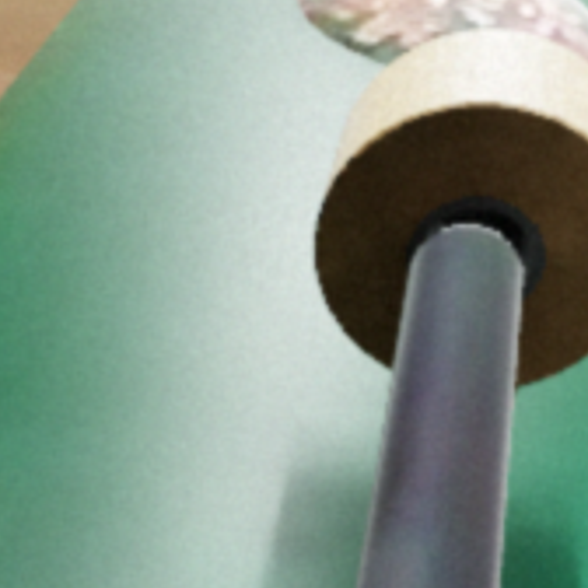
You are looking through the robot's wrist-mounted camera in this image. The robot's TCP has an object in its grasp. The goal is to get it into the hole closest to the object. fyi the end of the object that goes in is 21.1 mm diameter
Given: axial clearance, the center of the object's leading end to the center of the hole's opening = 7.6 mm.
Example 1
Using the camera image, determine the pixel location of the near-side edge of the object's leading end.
(470, 220)

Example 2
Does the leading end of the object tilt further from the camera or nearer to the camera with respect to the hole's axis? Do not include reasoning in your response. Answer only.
Nearer

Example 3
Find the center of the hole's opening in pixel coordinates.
(475, 259)

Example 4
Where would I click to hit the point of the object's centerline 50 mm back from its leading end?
(445, 444)

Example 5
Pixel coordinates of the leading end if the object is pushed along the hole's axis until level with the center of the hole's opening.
(469, 242)

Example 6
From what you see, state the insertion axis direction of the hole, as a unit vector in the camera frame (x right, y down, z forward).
[0.19, -0.62, 0.76]

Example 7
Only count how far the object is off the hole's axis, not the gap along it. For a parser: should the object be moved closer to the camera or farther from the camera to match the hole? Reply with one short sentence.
It should be moved farther from the camera.

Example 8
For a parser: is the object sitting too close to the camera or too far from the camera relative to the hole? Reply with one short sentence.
It is too close to the camera.

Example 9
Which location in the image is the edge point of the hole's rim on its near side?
(480, 208)

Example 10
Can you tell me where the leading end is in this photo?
(467, 261)

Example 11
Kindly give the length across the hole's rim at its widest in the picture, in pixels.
113 px

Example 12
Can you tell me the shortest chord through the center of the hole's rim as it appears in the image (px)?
97 px

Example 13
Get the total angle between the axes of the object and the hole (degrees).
8 degrees
